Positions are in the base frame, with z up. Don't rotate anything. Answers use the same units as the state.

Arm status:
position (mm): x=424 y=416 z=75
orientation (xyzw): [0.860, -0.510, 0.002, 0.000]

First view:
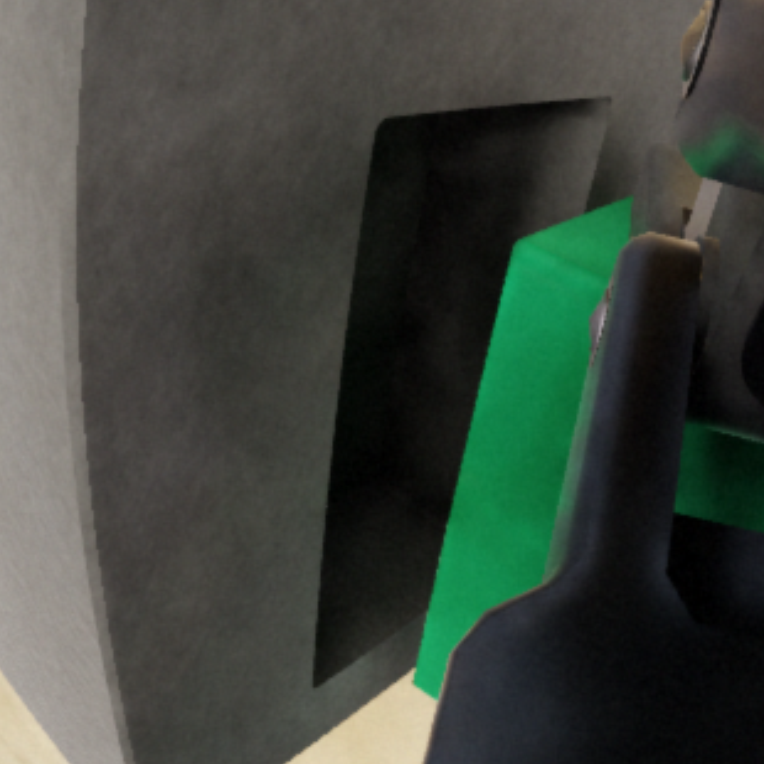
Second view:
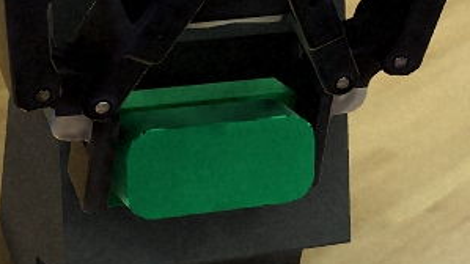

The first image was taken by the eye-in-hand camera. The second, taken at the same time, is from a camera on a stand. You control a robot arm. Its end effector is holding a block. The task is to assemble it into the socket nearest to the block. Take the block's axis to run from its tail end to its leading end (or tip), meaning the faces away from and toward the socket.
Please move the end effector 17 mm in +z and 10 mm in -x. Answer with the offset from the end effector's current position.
x=-10 y=0 z=17
